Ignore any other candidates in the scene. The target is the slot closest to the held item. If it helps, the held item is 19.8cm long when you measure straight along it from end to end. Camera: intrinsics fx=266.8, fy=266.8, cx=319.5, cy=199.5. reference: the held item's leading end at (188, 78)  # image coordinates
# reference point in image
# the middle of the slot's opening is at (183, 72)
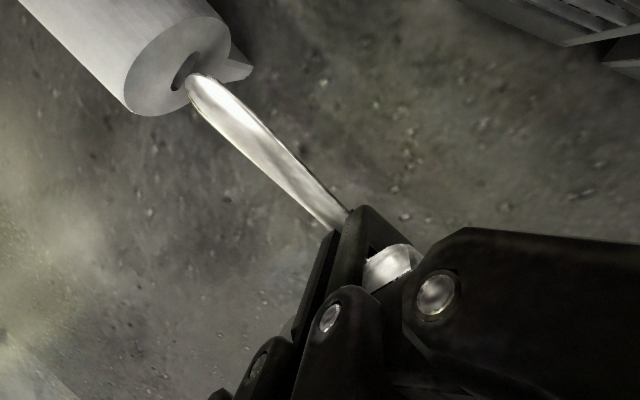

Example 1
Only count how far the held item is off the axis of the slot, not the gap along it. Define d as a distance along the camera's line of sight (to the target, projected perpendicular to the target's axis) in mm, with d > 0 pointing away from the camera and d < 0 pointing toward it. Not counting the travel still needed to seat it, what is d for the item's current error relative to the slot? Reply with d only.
2

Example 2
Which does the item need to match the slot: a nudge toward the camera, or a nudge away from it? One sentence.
It needs a nudge toward the camera.

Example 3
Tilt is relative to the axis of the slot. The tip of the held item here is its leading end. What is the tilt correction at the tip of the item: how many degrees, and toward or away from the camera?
2° toward the camera

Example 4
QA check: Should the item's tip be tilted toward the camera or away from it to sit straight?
The tip should be tilted 2° toward the camera.
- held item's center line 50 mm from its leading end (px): (317, 197)
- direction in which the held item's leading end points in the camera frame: [-0.73, -0.67, -0.11]
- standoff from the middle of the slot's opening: 1 mm
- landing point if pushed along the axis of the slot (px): (185, 75)
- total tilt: 4°
